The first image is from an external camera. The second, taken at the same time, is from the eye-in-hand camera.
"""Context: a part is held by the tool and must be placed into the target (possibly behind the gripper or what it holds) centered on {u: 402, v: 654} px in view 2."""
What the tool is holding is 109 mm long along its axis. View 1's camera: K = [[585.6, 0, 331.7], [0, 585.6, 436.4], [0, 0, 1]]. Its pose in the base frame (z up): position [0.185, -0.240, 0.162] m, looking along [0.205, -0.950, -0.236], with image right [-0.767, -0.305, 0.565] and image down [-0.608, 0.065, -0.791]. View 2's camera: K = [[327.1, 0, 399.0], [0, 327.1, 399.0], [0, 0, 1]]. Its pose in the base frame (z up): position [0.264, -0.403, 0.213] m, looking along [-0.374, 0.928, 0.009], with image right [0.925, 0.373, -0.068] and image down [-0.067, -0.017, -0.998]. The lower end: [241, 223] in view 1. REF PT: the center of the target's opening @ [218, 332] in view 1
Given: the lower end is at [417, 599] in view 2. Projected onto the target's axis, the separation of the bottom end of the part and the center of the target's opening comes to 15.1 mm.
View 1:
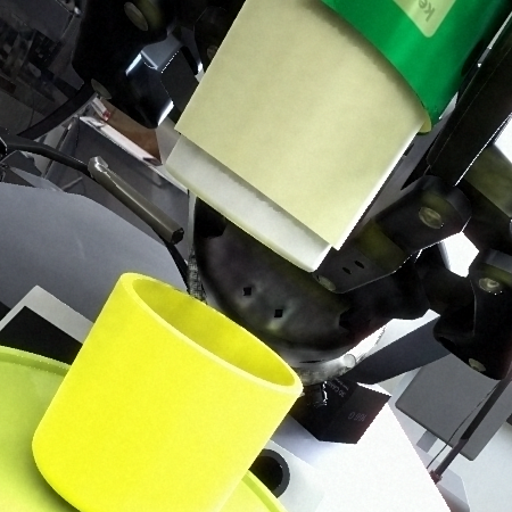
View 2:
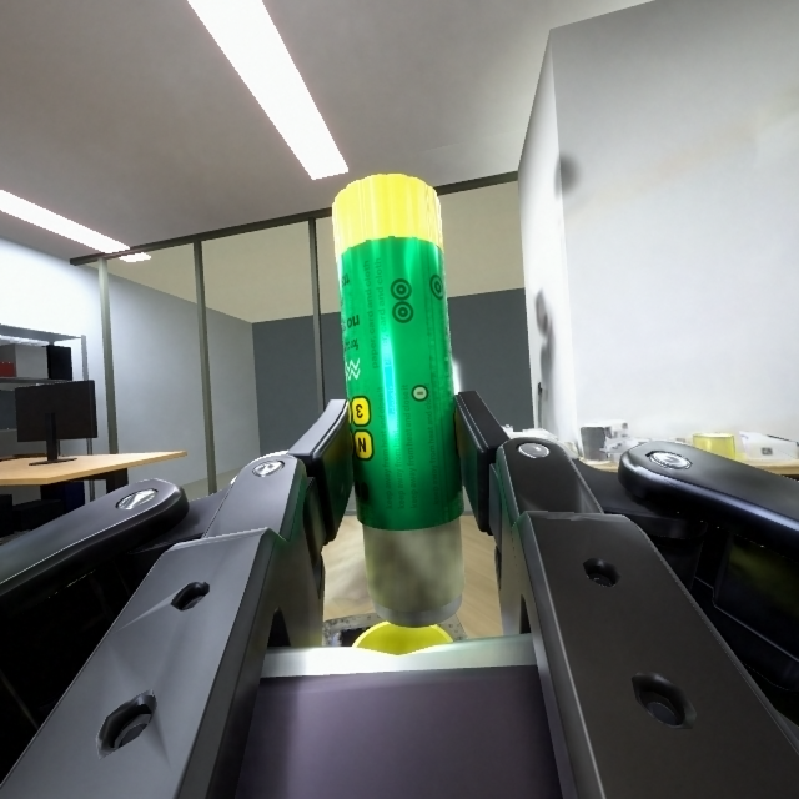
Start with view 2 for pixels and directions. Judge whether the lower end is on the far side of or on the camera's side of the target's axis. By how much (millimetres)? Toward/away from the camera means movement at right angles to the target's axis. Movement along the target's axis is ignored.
0 mm

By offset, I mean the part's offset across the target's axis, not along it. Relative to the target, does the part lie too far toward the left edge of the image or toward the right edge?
It lies too far toward the right edge.

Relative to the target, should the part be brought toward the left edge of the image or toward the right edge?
It should be brought toward the left edge.

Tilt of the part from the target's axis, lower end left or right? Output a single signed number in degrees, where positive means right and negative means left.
1

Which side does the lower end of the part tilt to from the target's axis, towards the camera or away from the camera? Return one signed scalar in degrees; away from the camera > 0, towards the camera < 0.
0

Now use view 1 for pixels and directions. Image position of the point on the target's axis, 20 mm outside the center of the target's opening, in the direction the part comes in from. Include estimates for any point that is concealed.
[290, 215]

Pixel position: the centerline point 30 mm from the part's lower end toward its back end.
[364, 24]

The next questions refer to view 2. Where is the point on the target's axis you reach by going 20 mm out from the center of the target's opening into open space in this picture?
[397, 582]

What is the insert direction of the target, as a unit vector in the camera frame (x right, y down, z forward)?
[0.07, 1.00, -0.01]

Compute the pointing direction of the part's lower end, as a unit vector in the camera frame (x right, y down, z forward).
[0.08, 1.00, -0.02]

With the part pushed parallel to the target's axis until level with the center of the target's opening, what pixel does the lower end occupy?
[421, 653]

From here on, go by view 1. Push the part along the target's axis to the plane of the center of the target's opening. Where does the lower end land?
[187, 312]
